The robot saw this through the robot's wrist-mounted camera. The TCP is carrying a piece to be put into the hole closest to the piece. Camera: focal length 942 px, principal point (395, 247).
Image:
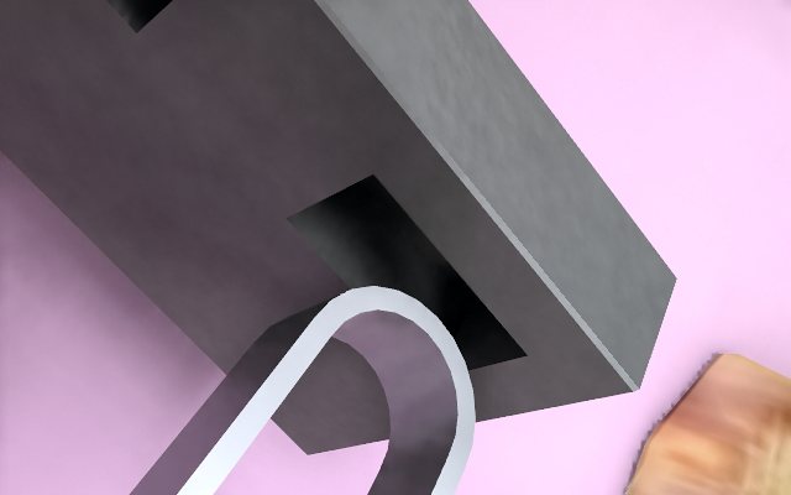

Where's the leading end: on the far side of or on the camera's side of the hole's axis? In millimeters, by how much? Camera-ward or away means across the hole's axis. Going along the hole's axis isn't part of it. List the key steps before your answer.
Leading end at (404, 329), hole at (405, 286)
Gap along the axis ≈ 2.5 mm
Pushed straight in, it lands at (414, 311)
Its miss has a component of 17.3 px away from the camera
Scale that way ≈ 6.2 px/mm
Offset = 17.3 / 6.2 = 2.8 mm
So: 2.8 mm to the far side
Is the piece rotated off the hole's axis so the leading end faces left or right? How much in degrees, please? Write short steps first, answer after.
Leading end at (404, 329)
10 mm back along its center line: (357, 406)
If it were straight, that would be at (359, 406)
The difference has a component of 1.6 px left
At about 10.95 px/mm, that's 1.6 / 10.95 = 0.1 mm
Its tail end leans asin(0.1 / 10) = 1° that way, so its leading end points right
So: 1° right
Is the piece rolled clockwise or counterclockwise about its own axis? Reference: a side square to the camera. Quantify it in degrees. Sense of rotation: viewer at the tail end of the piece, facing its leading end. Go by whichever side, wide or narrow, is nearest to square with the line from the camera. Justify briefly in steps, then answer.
Across its leading end, its midline runs from (369, 292) to (438, 365)
Square to the camera, that would run from (358, 301) to (450, 358)
So it's rolled about 25° clockwise
So: 25° clockwise
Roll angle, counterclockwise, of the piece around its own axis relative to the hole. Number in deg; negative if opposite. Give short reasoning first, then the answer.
Across its leading end, its midline runs from (369, 292) to (438, 365)
Matched to the hole, that would run from (370, 291) to (436, 366)
So it's rolled about 2° counterclockwise
So: 2
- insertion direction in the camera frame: [0.42, -0.64, 0.64]
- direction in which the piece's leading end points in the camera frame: [0.43, -0.64, 0.63]
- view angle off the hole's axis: 52°
